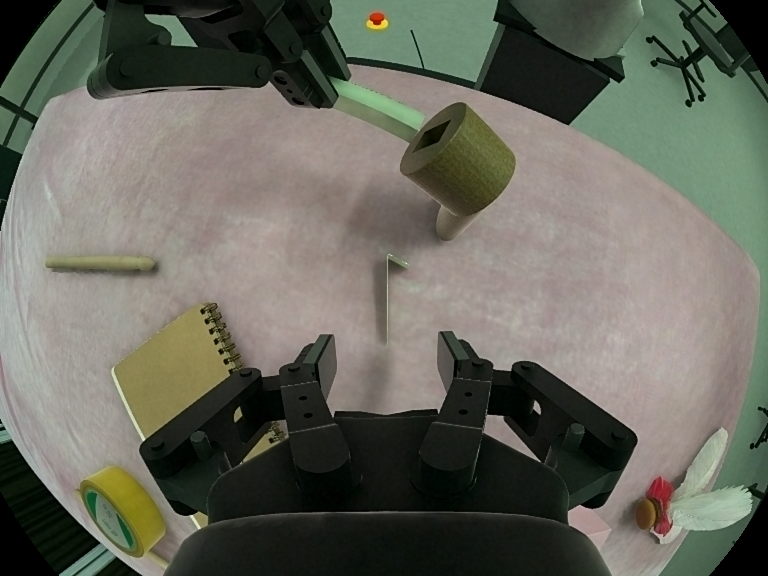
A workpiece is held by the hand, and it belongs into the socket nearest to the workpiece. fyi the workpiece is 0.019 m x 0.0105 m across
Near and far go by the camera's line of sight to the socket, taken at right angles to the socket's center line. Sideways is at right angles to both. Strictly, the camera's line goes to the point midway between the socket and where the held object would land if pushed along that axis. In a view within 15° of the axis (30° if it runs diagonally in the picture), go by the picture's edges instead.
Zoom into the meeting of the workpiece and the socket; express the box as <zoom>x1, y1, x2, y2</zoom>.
<zoom>310, 40, 470, 200</zoom>
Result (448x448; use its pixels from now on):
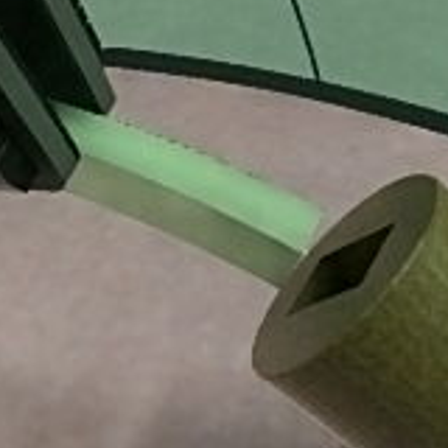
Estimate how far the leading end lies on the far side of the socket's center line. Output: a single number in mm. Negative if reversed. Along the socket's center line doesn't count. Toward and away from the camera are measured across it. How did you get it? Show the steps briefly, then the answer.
Leading end at (301, 251), socket at (338, 270)
Gap along the axis ≈ 5.9 mm
Pushed straight in, it lands at (324, 271)
Its miss has a component of 9.9 px further from the camera
Scale that way ≈ 1.59 px/mm
Offset = 9.9 / 1.59 = 6.2 mm
Final answer: 6.2
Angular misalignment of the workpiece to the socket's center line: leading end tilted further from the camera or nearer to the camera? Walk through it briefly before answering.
If it were straight, the workpiece would be seen about 75° from end-on
It's seen about 87° from end-on
Its back end leans 87 - 75 = 12° further from the camera, so its leading end points nearer to the camera
Final answer: Nearer
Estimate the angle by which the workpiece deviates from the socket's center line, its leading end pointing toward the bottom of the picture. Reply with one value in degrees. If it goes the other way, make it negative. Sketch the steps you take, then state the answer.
Leading end at (301, 251)
30 mm back along its center line: (151, 186)
If it were straight, that would be at (171, 152)
The difference has a component of 40.1 px toward the bottom of the picture
At about 5.44 px/mm, that's 40.1 / 5.44 = 7.4 mm
Its back end leans asin(7.4 / 30) = 14° that way, so its leading end points toward the top of the picture
Final answer: -14
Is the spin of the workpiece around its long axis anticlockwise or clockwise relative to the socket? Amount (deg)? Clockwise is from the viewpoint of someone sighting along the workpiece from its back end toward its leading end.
Clockwise, 5°
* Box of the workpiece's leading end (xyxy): [280, 210, 324, 289]
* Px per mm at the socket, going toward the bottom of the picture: 5.4
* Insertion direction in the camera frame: [0.78, 0.43, 0.45]
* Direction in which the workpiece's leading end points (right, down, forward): [0.91, 0.37, 0.17]
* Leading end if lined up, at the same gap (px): (314, 249)
